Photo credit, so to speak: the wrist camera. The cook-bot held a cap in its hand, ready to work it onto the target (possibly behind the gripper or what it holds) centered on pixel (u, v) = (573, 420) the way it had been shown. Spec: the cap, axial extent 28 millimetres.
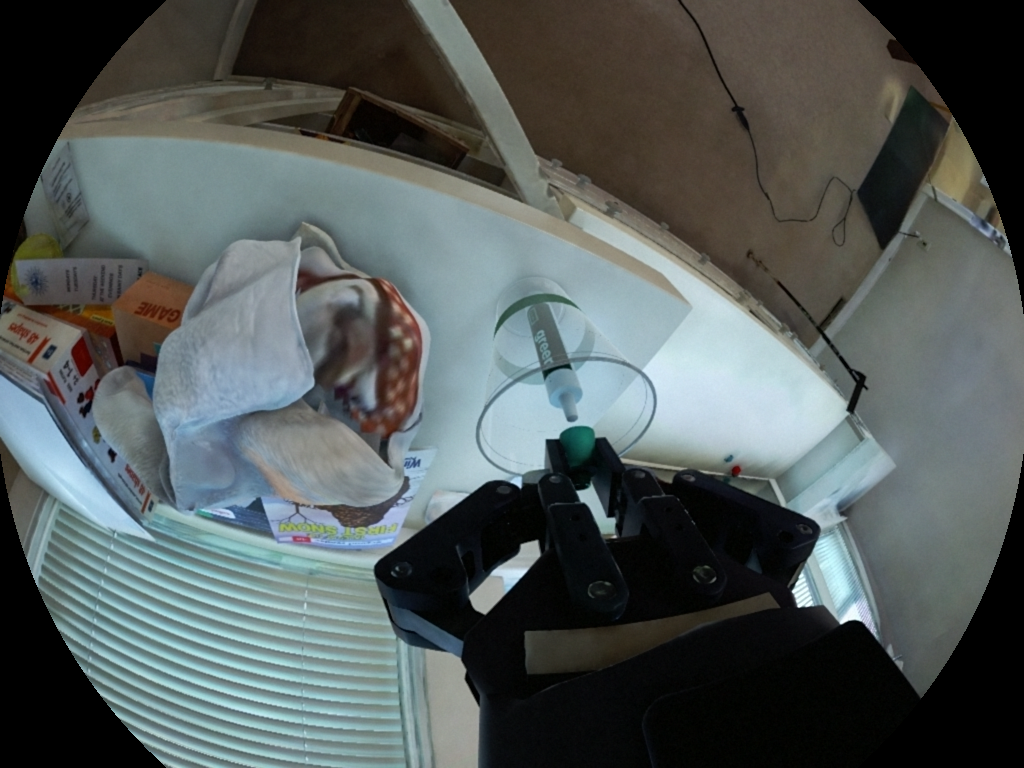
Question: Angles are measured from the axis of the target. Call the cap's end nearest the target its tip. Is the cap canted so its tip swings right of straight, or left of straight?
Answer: Right
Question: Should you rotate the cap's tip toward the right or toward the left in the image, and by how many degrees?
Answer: Toward the left, 12°
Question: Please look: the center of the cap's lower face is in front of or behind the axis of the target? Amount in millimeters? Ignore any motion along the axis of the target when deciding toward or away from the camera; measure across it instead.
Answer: behind, 4 mm
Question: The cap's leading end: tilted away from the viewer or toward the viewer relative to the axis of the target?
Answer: toward
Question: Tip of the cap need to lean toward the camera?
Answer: No
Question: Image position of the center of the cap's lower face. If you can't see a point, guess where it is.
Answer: (576, 433)
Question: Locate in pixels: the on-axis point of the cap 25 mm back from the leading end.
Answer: (579, 482)
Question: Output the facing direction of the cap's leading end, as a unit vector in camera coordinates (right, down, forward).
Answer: [0.03, -0.81, 0.58]
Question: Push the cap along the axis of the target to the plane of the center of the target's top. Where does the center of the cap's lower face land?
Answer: (574, 426)
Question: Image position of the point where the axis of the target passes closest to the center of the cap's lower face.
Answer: (575, 428)
